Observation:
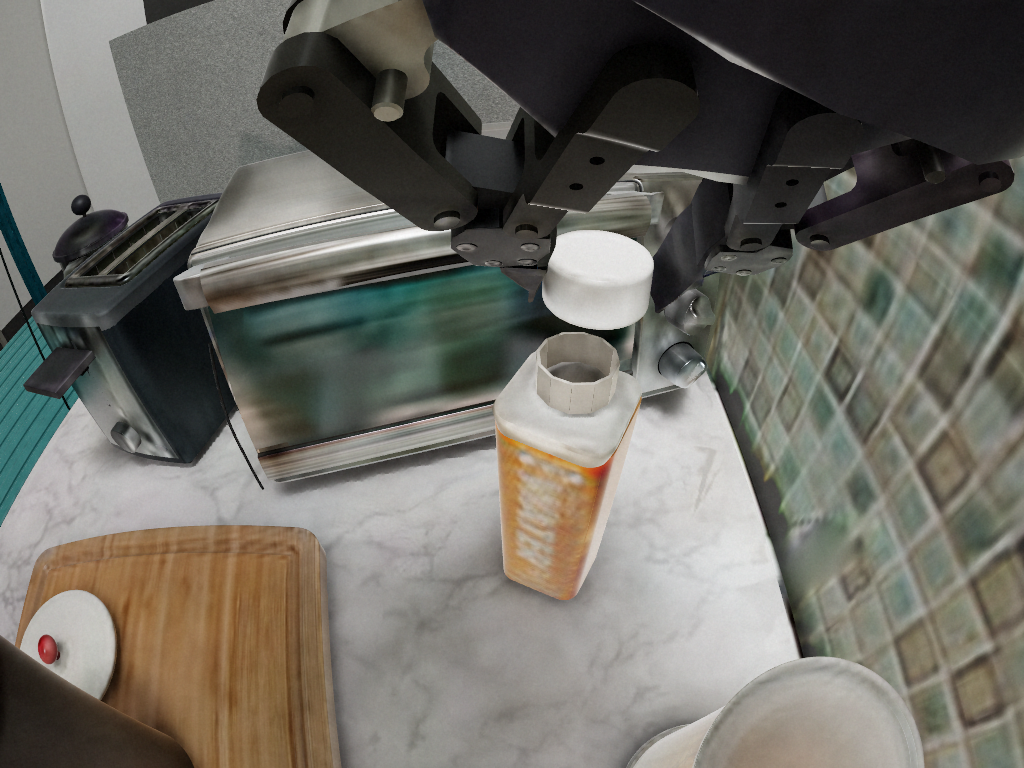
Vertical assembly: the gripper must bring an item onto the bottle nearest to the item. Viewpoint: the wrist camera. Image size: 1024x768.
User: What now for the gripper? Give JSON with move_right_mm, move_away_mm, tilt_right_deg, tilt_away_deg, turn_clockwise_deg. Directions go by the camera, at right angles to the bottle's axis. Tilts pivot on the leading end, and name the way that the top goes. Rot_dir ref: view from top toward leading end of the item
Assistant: {"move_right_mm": -4.4, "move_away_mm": 1.9, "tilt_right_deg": -1, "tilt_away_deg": 0, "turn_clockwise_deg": 0}
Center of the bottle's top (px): (578, 357)
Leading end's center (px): (595, 299)
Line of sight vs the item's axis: 57.0 degrees
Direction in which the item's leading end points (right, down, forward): [0.00, 0.73, 0.69]
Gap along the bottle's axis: 32 mm
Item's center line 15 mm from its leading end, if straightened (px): (598, 266)
